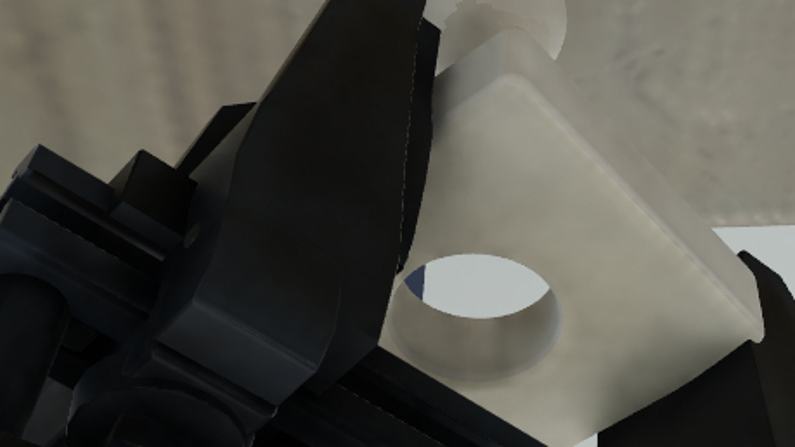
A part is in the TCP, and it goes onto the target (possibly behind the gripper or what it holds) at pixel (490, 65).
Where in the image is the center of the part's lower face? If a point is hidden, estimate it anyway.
(480, 257)
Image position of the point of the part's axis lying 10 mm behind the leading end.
(476, 322)
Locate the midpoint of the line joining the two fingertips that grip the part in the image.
(526, 201)
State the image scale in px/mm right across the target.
7.8
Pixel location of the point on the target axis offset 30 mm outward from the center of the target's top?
(485, 234)
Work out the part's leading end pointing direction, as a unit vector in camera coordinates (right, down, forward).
[-0.03, -0.56, 0.83]
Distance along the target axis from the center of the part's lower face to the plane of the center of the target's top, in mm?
33 mm
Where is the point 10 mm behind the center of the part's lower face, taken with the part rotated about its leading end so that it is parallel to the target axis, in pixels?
(477, 328)
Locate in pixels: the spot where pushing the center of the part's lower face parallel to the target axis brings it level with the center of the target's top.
(486, 65)
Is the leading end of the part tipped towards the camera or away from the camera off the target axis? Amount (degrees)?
5° away
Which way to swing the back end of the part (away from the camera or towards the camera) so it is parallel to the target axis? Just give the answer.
Away
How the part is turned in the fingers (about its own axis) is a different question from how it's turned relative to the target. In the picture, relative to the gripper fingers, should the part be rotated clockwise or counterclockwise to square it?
It should be rotated counterclockwise.
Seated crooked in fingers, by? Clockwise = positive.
+9°
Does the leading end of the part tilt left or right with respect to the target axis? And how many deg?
1° right
